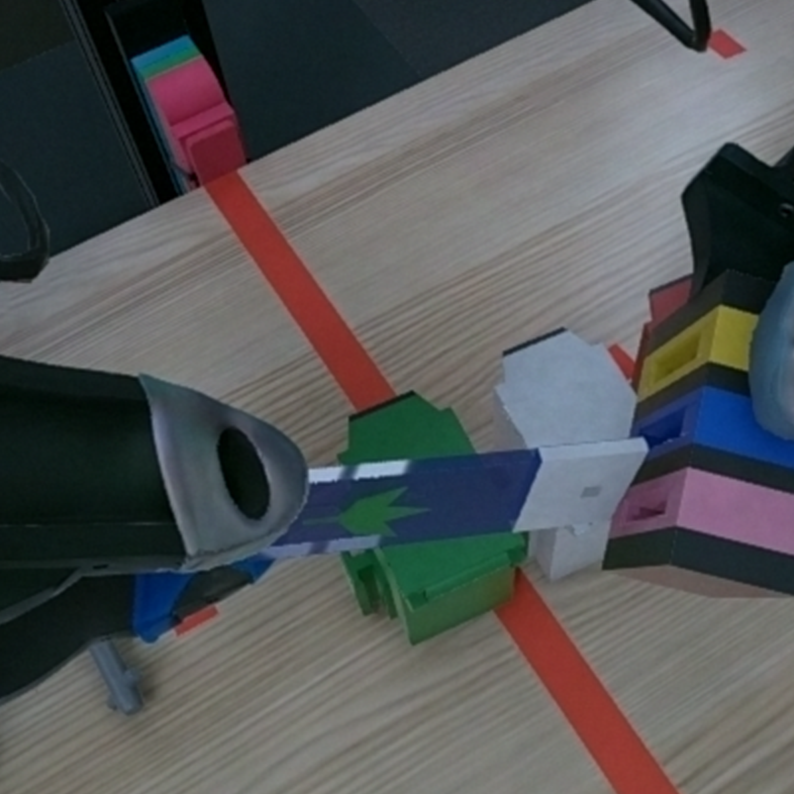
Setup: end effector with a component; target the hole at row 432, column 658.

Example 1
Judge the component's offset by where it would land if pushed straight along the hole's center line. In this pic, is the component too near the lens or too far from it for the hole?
Too near
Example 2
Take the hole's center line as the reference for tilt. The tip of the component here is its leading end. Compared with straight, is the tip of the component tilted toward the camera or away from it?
The tip is tilted 11° away from the camera.
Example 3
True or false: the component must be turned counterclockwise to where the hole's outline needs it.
False
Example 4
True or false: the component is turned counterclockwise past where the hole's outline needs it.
True
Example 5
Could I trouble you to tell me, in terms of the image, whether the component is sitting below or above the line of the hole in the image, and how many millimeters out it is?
Below, 11.2 mm
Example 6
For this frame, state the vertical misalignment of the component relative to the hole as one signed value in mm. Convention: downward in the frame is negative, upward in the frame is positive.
-11.2 mm
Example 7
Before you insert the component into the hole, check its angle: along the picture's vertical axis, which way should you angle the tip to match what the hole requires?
Down
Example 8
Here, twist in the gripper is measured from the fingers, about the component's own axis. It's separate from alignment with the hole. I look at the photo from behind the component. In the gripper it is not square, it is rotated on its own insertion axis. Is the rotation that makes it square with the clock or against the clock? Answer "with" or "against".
with
